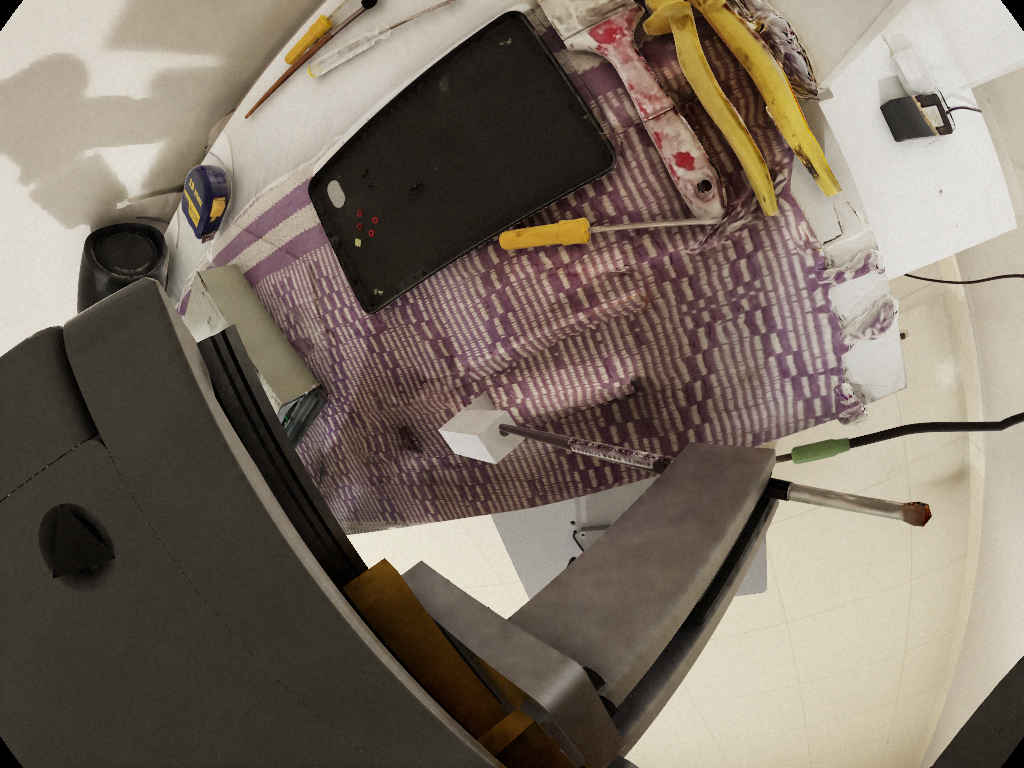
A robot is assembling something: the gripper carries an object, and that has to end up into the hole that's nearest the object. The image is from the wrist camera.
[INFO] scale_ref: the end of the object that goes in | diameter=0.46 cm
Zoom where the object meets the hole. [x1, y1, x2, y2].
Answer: [450, 370, 550, 470]
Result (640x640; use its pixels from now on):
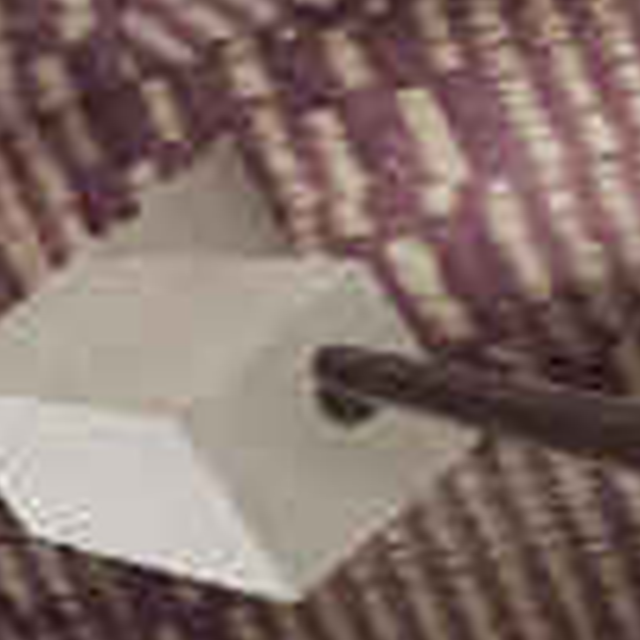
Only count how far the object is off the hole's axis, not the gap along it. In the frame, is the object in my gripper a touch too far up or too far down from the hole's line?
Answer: up
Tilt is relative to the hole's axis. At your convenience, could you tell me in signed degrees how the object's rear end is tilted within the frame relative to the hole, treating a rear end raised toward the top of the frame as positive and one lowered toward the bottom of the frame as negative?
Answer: -5°
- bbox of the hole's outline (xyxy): [320, 352, 382, 422]
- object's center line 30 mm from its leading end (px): (560, 421)
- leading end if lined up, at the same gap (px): (418, 394)
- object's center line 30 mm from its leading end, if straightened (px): (538, 379)
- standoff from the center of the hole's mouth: 10.8 mm
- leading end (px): (323, 362)
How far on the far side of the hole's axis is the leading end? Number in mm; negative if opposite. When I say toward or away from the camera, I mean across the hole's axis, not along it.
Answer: -8.2
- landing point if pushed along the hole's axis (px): (259, 357)
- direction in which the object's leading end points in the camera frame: [-0.53, -0.04, 0.85]
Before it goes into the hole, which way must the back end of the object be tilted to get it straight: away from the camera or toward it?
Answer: The back end must be tilted 4° toward the camera.
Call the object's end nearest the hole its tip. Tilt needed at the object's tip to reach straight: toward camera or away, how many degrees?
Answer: Away, 4°
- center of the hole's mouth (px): (351, 387)
